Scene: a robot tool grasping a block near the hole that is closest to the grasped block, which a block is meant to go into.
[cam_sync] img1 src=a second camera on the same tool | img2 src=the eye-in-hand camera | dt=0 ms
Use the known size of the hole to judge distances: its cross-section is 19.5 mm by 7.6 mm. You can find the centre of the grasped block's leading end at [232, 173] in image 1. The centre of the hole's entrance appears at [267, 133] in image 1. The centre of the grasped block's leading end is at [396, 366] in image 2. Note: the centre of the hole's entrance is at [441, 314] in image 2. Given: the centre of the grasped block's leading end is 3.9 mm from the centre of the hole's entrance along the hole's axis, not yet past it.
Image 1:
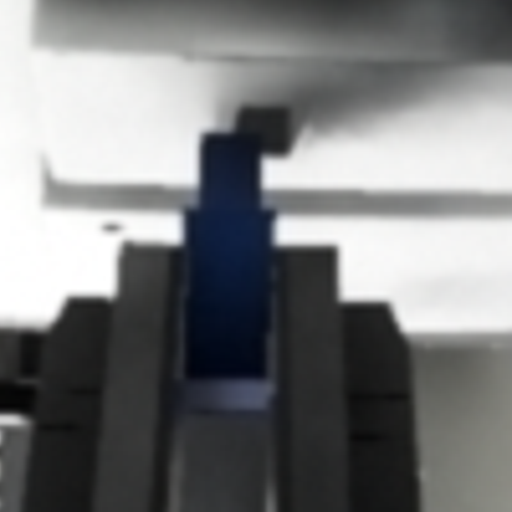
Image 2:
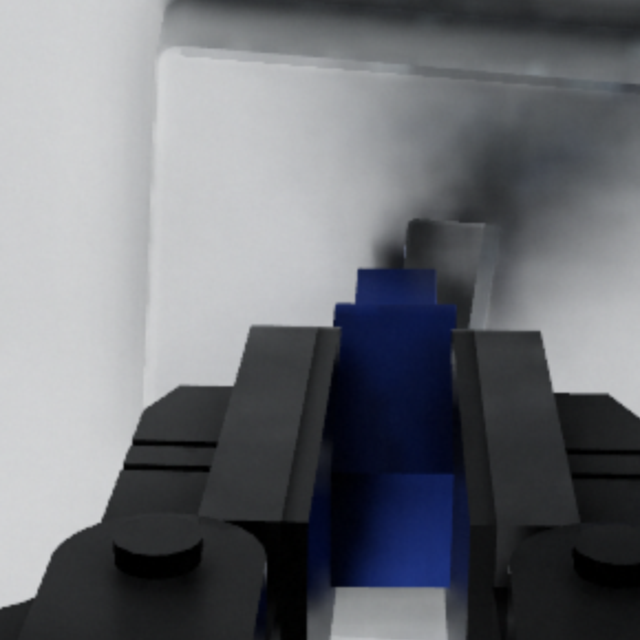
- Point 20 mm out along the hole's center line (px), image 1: [266, 313]
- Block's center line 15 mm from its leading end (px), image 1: [228, 297]
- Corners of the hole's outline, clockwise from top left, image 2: [408, 219], [500, 226], [472, 404], [386, 398]
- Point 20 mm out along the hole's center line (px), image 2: [446, 480]
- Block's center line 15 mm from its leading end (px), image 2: [393, 455]
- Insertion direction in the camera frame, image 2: [-0.02, -0.58, 0.82]
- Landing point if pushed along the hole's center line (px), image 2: [396, 336]
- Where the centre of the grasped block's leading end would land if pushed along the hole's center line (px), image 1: [232, 139]
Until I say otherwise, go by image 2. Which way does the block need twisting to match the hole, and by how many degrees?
Clockwise, 5.2°
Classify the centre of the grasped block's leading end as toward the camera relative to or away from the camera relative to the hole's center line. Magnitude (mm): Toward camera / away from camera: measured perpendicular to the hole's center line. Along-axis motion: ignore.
2.3 mm away
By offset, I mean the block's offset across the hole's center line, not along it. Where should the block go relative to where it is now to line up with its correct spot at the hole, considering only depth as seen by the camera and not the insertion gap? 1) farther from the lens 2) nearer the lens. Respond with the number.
2
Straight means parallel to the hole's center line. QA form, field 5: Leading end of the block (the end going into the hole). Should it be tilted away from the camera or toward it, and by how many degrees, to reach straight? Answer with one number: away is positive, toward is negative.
-13.8°
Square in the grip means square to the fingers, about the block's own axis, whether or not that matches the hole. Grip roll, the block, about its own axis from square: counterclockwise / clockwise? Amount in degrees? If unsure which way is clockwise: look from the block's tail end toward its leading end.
0.7 degrees counterclockwise
